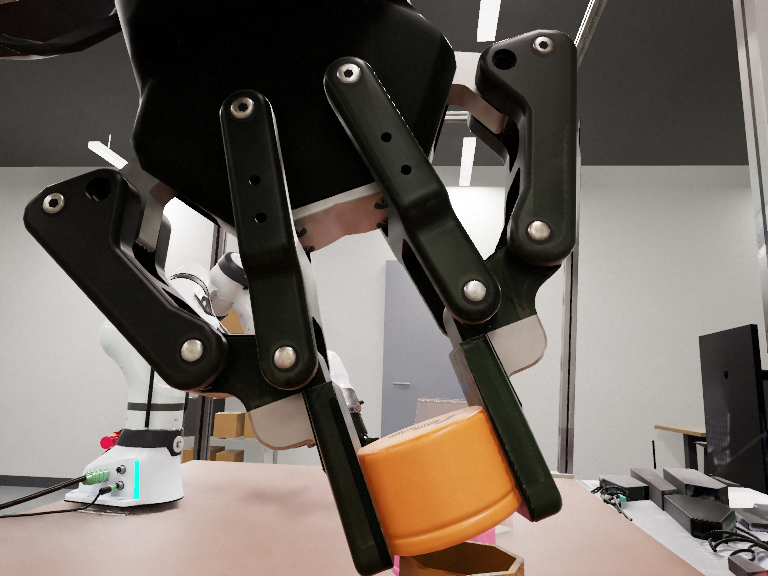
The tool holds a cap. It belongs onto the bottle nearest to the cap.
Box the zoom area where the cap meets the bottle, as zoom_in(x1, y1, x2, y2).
zoom_in(330, 286, 620, 576)
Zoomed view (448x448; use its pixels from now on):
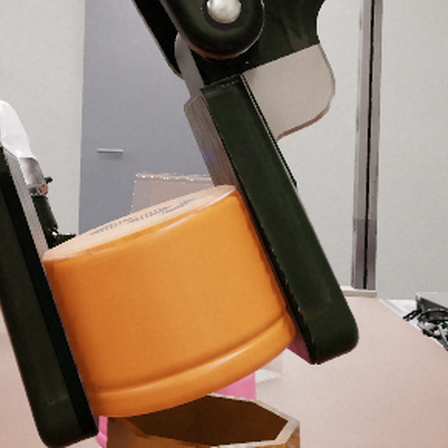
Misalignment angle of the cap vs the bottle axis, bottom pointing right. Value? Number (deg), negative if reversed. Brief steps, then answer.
Bottom at [191, 367]
20 mm back along its center line: [139, 225]
If it were straight, that would be at [192, 216]
The difference has a component of 52.4 px left
At about 7.12 px/mm, that's 52.4 / 7.12 = 7.4 mm
Its top leans asin(7.4 / 20) = 22° that way, so its bottom points right
Answer: 22
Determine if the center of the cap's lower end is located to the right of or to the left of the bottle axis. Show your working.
Bottom at [191, 367], bottle at [203, 417]
Gap along the axis ≈ 6.4 mm
Pushed straight on, it lands at [190, 417]
Its miss has a component of 12.6 px left
Scale that way ≈ 7.47 px/mm
Offset = 12.6 / 7.47 = 1.7 mm
Answer: Left
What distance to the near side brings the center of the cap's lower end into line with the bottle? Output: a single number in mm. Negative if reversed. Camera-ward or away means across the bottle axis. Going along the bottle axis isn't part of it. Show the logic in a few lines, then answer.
Bottom at [191, 367], bottle at [203, 417]
Gap along the axis ≈ 6.4 mm
Pushed straight on, it lands at [190, 417]
Its miss has a component of 1.4 px to the near side
Scale that way ≈ 2.27 px/mm
Offset = 1.4 / 2.27 = 0.6 mm
Answer: -0.6
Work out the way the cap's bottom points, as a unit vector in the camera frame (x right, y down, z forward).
[0.34, 0.92, -0.18]
